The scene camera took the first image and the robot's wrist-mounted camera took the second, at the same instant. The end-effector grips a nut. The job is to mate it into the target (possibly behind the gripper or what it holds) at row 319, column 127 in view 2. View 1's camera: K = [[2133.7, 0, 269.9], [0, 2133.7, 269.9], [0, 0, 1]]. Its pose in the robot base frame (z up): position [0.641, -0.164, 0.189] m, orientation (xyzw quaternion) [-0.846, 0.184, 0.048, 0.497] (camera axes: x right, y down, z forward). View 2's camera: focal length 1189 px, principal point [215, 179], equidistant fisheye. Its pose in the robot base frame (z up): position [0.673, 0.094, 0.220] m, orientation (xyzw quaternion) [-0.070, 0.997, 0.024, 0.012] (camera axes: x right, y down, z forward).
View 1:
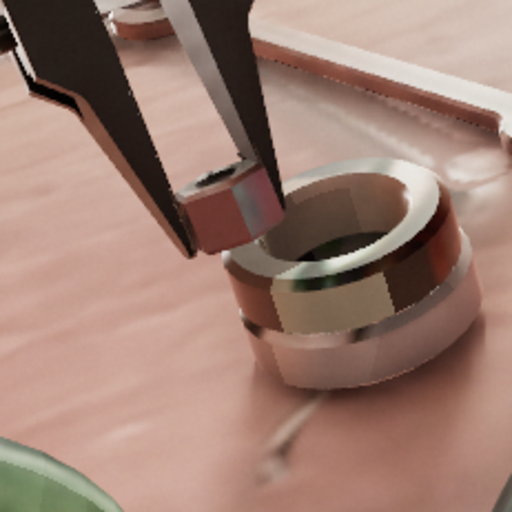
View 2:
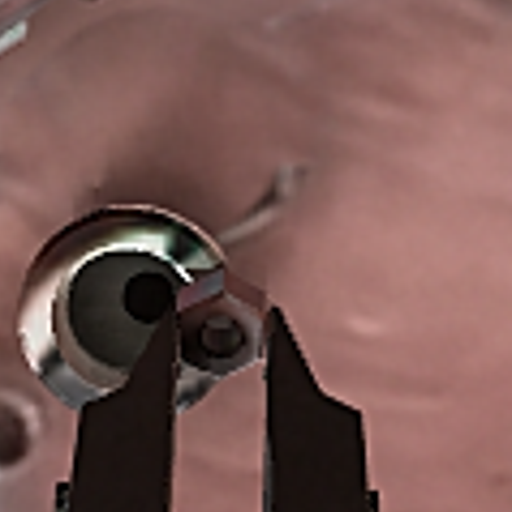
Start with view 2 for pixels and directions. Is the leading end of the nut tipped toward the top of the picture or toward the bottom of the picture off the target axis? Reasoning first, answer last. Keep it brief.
Leading end at [221, 310]
10 mm back along its center line: [220, 338]
If it were straight, that would be at [220, 320]
The difference has a component of 18.0 px toward the bottom of the picture
At about 6.27 px/mm, that's 18.0 / 6.27 = 2.9 mm
Its back end leans asin(2.9 / 10) = 17° that way, so its leading end points toward the top of the picture
Answer: up
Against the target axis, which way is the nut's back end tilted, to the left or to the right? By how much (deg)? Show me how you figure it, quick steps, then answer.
Leading end at [221, 310]
10 mm back along its center line: [220, 338]
If it were straight, that would be at [220, 320]
The difference has a component of 0.8 px to the right
At about 6.44 px/mm, that's 0.8 / 6.44 = 0.1 mm
Its back end leans asin(0.1 / 10) = 1° that way, so its leading end points to the left
Answer: 1° right
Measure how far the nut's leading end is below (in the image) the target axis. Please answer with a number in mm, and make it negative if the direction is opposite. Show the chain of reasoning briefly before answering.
Leading end at [221, 310], target at [127, 319]
Gap along the axis ≈ 5.4 mm
Pushed straight in, it lands at [222, 305]
Its miss has a component of 14.5 px toward the top of the picture
Scale that way ≈ 5.81 px/mm
Offset = 14.5 / 5.81 = 2.5 mm
Answer: -2.5
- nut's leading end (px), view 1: [240, 235]
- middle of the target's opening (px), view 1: [332, 216]
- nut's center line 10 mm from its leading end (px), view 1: [215, 177]
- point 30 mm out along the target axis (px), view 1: [283, 52]
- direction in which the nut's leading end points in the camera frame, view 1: [0.38, 0.89, 0.24]
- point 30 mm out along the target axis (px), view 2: [106, 353]
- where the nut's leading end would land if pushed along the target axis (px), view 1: [249, 264]
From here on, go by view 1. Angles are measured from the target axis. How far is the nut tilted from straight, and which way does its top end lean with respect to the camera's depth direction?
16 degrees, top end away from the camera
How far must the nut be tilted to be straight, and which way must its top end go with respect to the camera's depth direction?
16 degrees, top end toward the camera
